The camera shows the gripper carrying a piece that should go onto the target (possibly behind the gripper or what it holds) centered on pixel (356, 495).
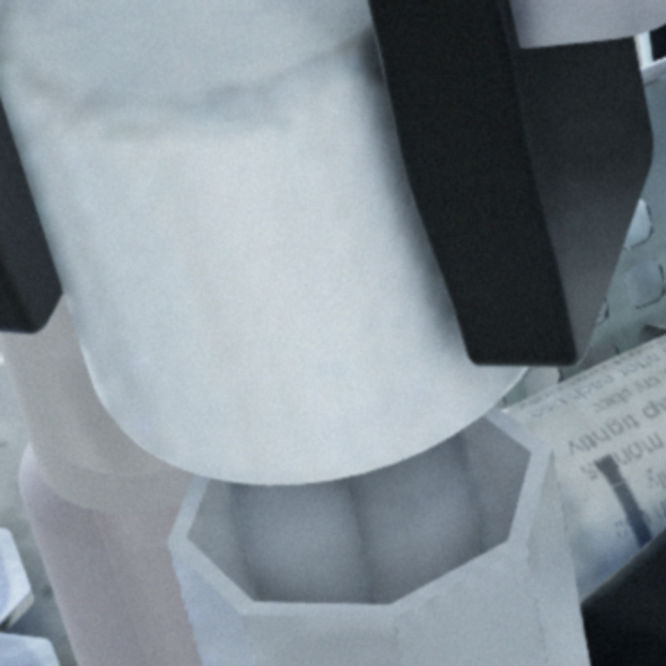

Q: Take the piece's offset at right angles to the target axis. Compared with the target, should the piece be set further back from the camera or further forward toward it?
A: Further forward

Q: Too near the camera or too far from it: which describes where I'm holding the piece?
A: Too far from it.
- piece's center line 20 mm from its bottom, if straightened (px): [268, 95]
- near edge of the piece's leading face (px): [360, 488]
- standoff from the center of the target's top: 1.22 cm

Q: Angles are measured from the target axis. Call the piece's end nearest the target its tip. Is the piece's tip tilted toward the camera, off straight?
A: No.

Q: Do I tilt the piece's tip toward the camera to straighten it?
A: Yes.
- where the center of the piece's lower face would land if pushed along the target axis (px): [351, 454]

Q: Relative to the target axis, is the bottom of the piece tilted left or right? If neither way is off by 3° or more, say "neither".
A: neither

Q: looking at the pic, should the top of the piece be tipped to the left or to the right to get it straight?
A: right
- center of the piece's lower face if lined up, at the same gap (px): [326, 366]
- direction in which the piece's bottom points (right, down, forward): [0.34, 0.66, 0.67]
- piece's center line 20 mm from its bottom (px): [265, 119]
